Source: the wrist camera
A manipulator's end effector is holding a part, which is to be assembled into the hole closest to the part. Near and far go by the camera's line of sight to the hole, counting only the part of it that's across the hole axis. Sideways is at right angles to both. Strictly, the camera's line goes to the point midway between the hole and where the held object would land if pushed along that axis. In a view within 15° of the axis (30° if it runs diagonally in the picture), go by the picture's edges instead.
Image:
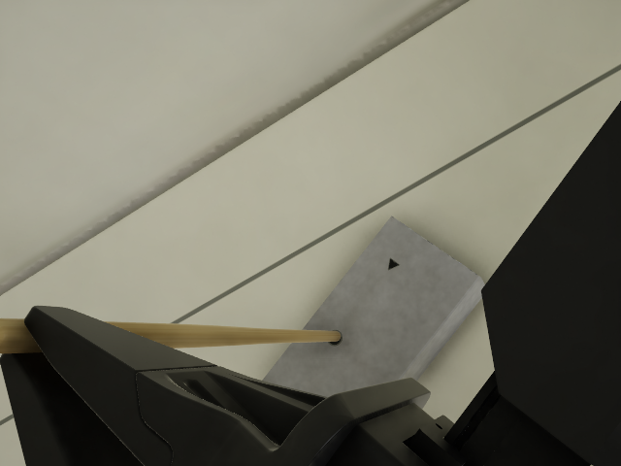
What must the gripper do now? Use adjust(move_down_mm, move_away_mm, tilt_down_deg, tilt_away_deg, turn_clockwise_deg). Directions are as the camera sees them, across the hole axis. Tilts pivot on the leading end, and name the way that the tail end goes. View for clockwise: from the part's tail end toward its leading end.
adjust(1.1, 1.2, -9, 5, 0)
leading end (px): [336, 336]
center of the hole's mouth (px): [334, 337]
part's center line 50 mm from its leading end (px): [295, 336]
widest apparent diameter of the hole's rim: 14 px
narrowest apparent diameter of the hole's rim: 12 px
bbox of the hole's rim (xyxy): [328, 331, 341, 344]
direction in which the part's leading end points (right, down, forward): [0.37, 0.15, 0.92]
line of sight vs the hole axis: 22.7 deg
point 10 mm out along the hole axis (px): [327, 334]
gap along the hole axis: 2.1 mm
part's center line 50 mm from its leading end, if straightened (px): [295, 314]
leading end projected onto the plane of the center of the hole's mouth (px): [337, 336]
